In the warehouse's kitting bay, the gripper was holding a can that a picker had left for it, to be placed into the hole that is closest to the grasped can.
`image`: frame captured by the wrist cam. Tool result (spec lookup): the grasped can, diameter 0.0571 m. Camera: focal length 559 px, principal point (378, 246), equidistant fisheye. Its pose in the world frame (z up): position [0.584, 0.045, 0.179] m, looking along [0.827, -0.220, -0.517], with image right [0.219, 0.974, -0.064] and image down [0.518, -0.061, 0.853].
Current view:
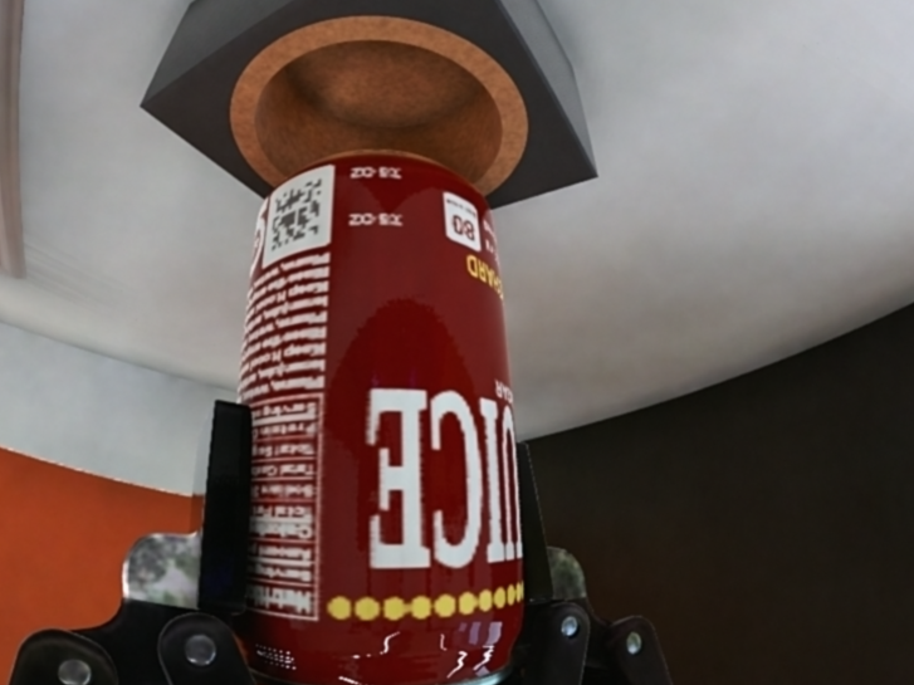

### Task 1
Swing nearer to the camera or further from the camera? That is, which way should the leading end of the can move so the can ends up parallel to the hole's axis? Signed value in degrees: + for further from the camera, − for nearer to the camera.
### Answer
1
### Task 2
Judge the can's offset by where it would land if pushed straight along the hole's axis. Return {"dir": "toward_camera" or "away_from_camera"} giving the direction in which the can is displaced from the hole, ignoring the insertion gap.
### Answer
{"dir": "away_from_camera"}
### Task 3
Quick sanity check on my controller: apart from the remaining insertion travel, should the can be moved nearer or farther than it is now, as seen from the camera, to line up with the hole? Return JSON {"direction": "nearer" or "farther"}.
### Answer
{"direction": "nearer"}
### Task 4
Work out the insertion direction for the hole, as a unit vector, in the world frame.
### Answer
[0.00, 0.00, -1.00]
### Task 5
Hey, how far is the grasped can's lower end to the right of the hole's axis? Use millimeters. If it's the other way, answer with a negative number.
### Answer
1
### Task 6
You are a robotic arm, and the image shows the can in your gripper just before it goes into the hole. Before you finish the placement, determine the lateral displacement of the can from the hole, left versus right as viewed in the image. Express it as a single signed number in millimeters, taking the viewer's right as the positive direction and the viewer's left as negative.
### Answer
+1 mm
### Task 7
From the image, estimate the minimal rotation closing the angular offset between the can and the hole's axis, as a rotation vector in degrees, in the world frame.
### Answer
[3, -2, 0]
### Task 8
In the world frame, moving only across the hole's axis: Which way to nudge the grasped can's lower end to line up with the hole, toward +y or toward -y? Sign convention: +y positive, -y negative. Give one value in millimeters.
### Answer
4
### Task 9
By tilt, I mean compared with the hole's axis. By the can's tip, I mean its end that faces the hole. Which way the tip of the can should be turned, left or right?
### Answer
It should be turned to the right.
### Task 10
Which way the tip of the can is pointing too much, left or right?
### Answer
It points too much to the left.
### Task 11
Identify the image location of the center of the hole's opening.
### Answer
(377, 138)
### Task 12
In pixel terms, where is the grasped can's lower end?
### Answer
(375, 210)
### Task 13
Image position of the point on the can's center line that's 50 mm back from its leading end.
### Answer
(375, 410)
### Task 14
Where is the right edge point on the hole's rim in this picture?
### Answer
(499, 150)
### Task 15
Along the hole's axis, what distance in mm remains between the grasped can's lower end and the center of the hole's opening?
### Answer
8 mm
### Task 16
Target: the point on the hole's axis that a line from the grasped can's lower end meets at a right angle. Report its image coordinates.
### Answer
(374, 166)
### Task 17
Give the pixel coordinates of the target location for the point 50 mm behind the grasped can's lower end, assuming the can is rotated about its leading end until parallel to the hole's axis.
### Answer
(359, 409)
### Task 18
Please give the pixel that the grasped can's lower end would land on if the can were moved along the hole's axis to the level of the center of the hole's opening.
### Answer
(377, 183)
